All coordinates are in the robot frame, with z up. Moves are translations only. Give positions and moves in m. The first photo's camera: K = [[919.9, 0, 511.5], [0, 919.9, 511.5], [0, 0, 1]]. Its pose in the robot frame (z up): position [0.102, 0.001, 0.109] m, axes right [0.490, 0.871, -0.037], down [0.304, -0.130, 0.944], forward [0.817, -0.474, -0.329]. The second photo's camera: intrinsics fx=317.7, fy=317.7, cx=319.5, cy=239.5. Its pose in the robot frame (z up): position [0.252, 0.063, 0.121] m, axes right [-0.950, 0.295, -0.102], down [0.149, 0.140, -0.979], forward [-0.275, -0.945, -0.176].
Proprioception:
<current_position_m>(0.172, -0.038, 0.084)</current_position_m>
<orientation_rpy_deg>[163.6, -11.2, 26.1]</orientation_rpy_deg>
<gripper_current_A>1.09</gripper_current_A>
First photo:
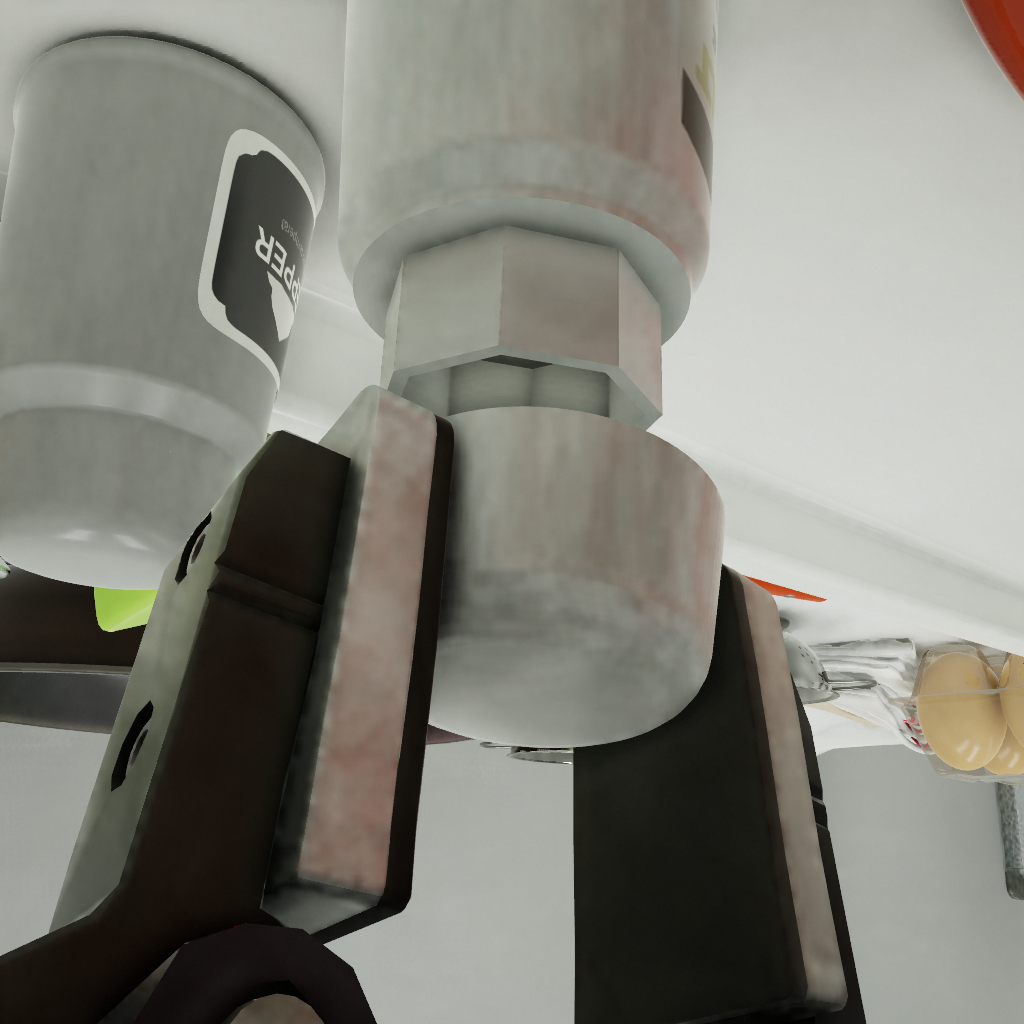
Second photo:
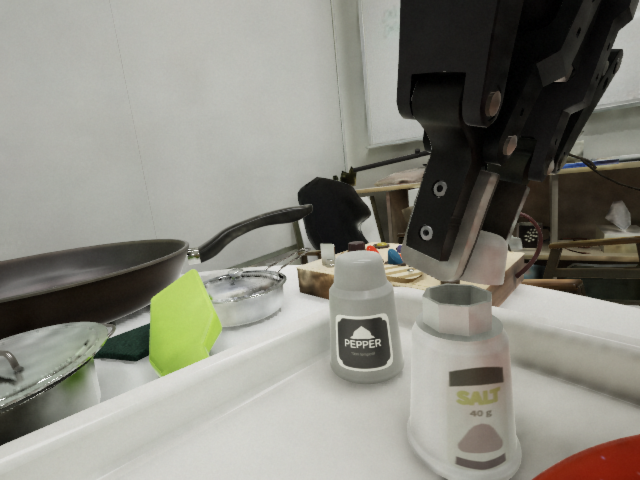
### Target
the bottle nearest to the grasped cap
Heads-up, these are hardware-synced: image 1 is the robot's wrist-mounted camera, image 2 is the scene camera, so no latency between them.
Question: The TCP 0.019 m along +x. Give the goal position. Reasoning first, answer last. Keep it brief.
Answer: Now at (0.172, -0.038, 0.084)
Move by (0.019, 0.000, 0.000)
x: 0.172 + 0.019 = 0.191
y: -0.038 + 0.000 = -0.038
z: 0.084 + 0.000 = 0.084
Final answer: (0.191, -0.038, 0.084)

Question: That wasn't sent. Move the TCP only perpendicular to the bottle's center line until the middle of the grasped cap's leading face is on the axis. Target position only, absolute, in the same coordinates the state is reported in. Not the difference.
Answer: (0.171, -0.040, 0.084)
